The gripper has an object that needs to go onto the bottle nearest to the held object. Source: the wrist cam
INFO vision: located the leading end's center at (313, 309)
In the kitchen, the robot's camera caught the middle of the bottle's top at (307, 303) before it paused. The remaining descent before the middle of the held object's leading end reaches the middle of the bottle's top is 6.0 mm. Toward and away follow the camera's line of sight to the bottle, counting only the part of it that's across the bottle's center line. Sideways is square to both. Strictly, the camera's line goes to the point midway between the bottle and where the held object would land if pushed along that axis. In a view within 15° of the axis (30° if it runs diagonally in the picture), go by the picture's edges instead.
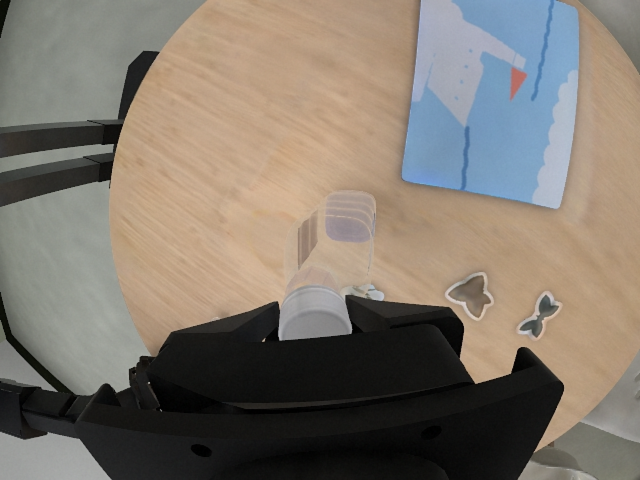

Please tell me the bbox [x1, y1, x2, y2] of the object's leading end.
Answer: [281, 282, 345, 334]
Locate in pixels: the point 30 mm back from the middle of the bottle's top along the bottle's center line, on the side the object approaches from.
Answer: (291, 335)
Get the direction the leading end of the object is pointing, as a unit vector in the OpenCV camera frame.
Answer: [-0.07, -0.39, 0.92]
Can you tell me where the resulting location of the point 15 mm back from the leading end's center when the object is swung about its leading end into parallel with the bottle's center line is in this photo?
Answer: (306, 326)
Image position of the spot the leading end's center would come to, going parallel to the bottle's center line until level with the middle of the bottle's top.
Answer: (316, 304)
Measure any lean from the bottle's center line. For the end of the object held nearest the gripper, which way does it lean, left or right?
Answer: right
